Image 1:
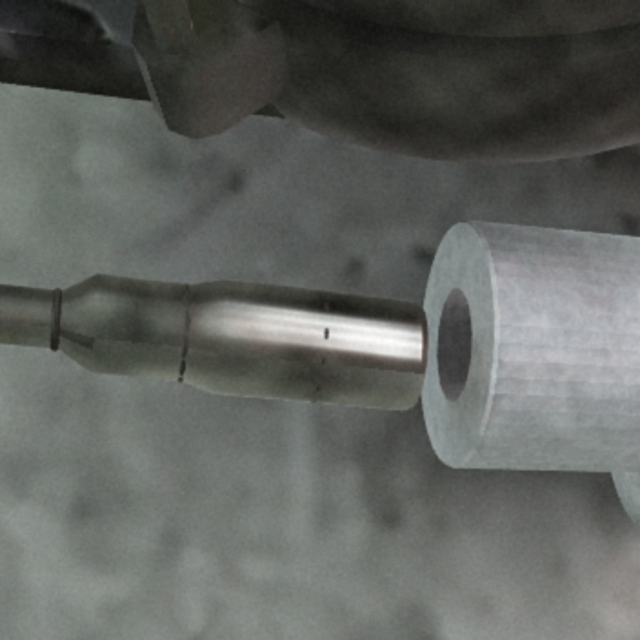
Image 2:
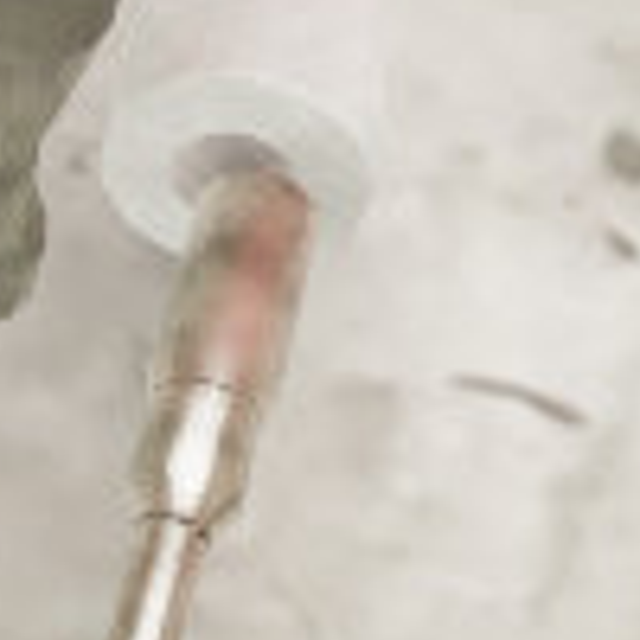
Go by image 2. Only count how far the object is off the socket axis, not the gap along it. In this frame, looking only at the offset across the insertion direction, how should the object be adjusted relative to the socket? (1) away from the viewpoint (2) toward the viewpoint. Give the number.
1
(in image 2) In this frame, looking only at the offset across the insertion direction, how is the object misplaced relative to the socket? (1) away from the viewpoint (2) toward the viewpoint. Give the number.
2
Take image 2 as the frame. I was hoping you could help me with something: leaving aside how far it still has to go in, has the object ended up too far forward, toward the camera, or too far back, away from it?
forward
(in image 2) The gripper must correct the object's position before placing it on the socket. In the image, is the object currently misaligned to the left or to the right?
To the right
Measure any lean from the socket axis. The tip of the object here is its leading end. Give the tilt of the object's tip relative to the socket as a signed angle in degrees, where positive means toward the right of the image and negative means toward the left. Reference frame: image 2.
+4°
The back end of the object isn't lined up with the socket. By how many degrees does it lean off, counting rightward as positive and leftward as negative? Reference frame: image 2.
-4°
